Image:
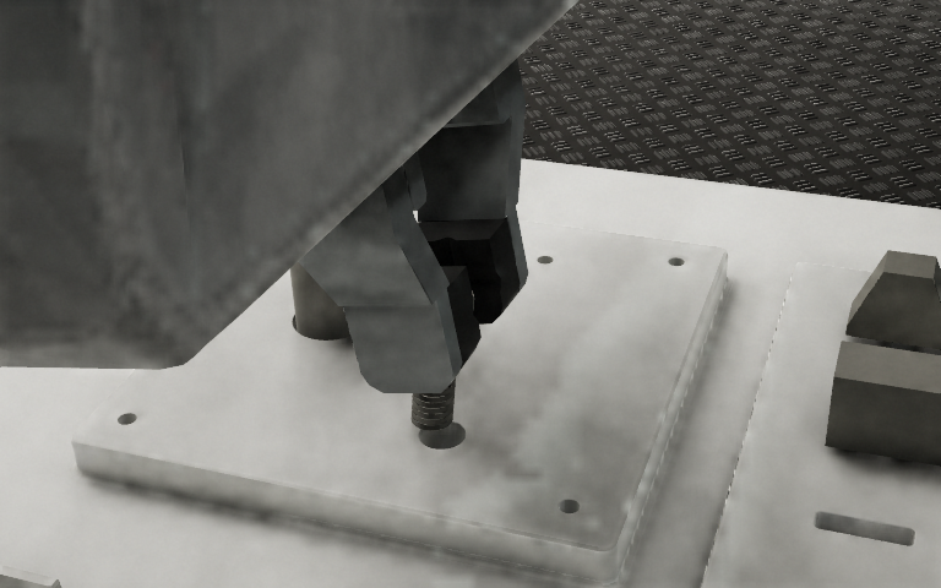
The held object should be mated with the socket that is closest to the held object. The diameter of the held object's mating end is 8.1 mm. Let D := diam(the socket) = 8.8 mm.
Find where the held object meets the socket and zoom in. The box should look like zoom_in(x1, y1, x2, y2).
zoom_in(350, 350, 480, 480)
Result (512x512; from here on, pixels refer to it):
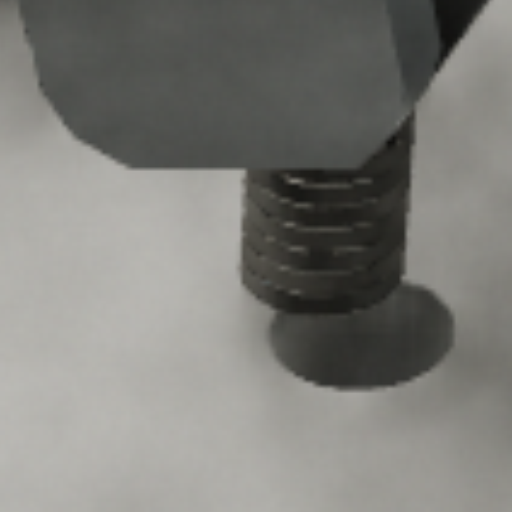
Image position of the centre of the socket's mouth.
(362, 330)
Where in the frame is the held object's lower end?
(321, 273)
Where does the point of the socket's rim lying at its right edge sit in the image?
(453, 325)
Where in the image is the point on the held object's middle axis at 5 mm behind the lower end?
(326, 189)
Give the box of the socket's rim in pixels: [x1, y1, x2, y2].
[271, 276, 452, 387]
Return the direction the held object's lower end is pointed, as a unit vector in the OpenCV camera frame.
[-0.06, 0.86, 0.50]
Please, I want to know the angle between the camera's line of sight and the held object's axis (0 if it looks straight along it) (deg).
55
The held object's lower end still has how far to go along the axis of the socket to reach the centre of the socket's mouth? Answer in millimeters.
1.4 mm
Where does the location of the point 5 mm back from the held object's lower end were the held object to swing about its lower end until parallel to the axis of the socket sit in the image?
(316, 190)
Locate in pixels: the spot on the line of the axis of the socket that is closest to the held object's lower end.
(361, 307)
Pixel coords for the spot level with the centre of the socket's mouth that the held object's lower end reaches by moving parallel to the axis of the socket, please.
(322, 296)
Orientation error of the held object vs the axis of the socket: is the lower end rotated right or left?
left
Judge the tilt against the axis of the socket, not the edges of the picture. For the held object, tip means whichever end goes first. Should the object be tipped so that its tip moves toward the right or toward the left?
Its tip should move toward the right.
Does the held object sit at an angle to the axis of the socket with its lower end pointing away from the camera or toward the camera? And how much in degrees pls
1° toward
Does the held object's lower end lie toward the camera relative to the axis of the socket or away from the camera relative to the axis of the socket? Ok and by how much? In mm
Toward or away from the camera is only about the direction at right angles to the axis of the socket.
3.0 mm away
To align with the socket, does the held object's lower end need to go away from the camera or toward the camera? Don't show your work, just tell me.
toward
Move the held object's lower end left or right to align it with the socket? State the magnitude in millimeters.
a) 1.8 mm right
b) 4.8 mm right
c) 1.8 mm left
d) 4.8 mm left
a
